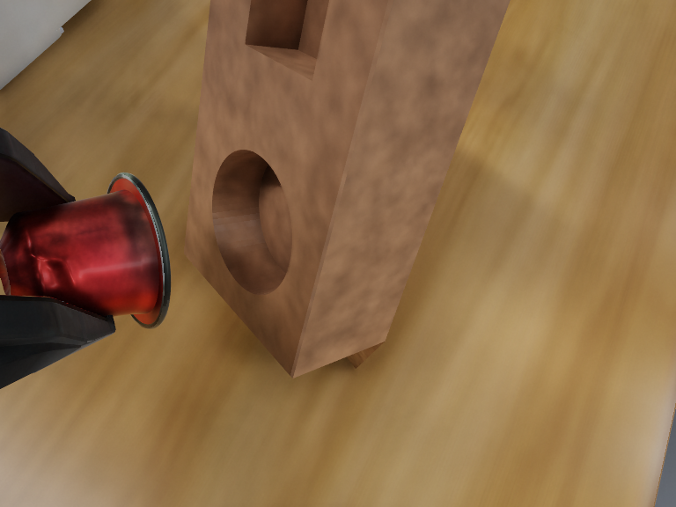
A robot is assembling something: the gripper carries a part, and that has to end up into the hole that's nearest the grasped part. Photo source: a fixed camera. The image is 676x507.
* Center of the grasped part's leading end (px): [138, 251]
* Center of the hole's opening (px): [248, 223]
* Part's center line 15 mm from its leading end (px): [70, 262]
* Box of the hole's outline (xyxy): [212, 149, 292, 295]
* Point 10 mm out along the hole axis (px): [214, 229]
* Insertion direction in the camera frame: [0.75, -0.17, 0.64]
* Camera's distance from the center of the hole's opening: 14.1 cm
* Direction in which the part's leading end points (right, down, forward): [0.75, -0.17, 0.64]
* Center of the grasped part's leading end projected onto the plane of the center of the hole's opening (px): [243, 233]
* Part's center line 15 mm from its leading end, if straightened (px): [70, 262]
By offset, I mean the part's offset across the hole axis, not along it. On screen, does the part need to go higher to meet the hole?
Yes
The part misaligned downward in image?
Yes
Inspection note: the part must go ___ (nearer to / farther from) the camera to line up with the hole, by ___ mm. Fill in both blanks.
Nearer to, 3 mm
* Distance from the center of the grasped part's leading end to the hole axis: 4 mm
